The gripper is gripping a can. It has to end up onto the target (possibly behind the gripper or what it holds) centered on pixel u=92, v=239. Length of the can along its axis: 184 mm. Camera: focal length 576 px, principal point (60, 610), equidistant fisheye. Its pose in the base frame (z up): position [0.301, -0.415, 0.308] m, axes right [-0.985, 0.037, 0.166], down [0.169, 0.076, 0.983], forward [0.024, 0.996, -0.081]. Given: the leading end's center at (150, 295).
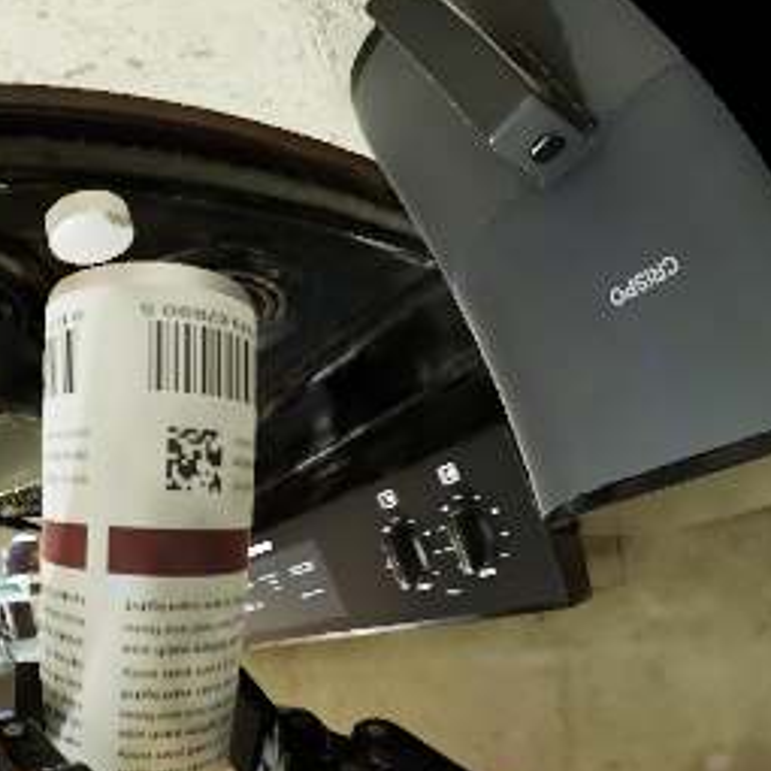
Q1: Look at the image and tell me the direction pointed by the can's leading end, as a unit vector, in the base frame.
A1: [-0.19, -0.30, -0.94]
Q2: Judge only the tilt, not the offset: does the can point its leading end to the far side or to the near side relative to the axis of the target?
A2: near side
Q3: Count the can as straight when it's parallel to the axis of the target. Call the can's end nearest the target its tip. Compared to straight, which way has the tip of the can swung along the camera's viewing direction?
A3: Toward the camera
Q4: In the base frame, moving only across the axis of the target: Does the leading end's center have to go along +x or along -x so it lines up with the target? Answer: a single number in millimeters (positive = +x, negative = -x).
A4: 8
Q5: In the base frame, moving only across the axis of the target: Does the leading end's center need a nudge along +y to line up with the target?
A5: yes
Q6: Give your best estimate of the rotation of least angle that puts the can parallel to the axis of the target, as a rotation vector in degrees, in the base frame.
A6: [18, -11, 0]
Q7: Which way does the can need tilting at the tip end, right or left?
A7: Left
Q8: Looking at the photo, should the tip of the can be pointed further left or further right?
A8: It should be pointed further left.
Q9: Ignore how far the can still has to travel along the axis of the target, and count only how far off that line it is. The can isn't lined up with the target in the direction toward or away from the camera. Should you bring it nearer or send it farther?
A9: Farther
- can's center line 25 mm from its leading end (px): (150, 387)
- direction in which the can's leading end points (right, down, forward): [0.02, -0.97, -0.23]
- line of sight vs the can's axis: 72°
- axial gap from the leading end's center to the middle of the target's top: 35 mm
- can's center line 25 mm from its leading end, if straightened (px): (173, 377)
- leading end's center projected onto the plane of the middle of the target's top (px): (121, 203)
